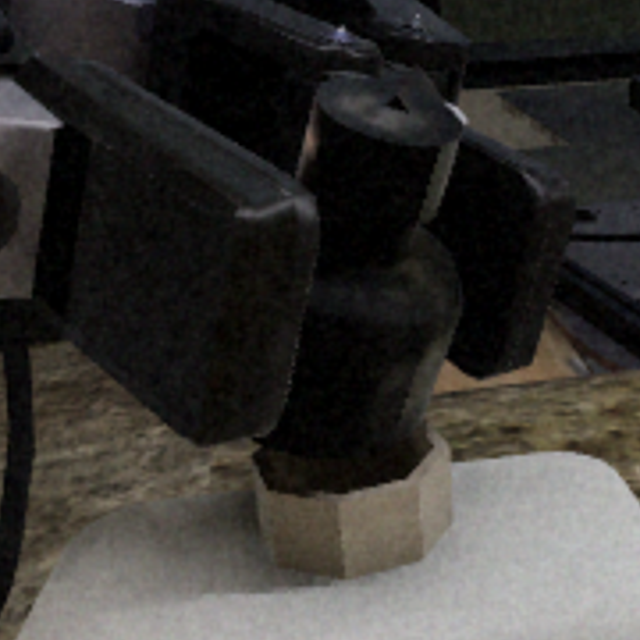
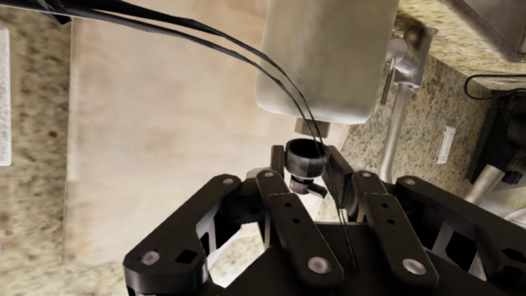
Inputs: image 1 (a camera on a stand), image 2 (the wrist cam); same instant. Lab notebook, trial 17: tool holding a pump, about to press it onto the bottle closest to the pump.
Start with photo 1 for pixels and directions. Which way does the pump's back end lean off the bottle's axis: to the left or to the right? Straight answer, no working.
Right

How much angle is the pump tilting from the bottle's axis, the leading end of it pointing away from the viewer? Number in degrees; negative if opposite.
15

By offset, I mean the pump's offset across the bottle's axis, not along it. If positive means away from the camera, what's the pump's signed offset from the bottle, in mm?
+2 mm

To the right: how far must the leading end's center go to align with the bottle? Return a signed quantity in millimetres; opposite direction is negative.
3

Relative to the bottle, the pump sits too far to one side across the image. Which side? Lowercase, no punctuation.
left
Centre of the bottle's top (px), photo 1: (350, 450)
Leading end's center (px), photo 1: (314, 380)
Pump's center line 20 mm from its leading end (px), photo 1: (363, 211)
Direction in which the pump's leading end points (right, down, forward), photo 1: [-0.30, 0.82, 0.48]
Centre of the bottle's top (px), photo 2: (310, 134)
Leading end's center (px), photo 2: (307, 147)
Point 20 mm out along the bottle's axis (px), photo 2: (304, 167)
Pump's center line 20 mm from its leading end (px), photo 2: (302, 174)
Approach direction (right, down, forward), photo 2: [0.18, -0.97, -0.17]
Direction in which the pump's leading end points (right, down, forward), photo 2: [0.07, -0.85, -0.53]
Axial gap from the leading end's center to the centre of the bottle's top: 7 mm
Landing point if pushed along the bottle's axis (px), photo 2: (310, 135)
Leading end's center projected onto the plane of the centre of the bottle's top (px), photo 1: (320, 443)

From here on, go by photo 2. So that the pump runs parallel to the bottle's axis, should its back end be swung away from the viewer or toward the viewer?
Toward

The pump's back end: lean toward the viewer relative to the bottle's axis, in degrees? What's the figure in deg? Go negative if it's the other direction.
-23
